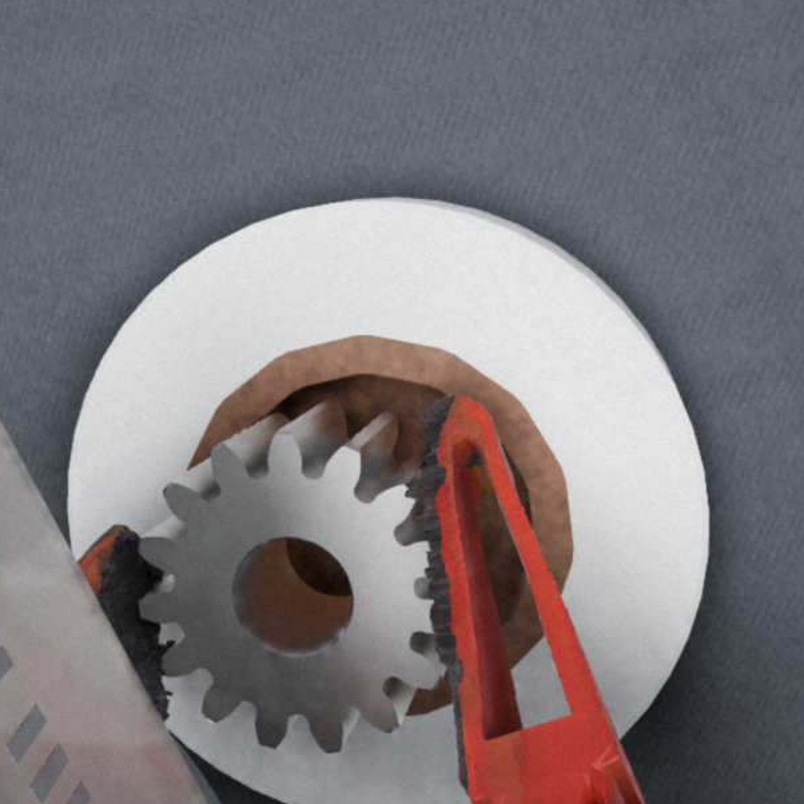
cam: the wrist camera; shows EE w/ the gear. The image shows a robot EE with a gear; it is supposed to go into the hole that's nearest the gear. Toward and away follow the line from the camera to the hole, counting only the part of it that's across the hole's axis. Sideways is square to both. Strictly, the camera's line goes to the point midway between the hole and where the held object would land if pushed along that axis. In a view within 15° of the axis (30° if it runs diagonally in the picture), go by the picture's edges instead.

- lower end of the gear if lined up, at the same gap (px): (363, 547)
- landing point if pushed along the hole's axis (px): (346, 532)
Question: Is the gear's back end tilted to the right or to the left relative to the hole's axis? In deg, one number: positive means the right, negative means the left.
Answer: -2.7
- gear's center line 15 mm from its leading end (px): (311, 574)
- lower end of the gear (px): (337, 545)
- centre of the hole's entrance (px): (371, 533)
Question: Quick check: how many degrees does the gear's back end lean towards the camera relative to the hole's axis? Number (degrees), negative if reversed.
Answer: 0.6
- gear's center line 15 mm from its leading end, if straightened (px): (315, 578)
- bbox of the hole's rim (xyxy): [217, 374, 532, 682]
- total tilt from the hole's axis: 2.8 degrees
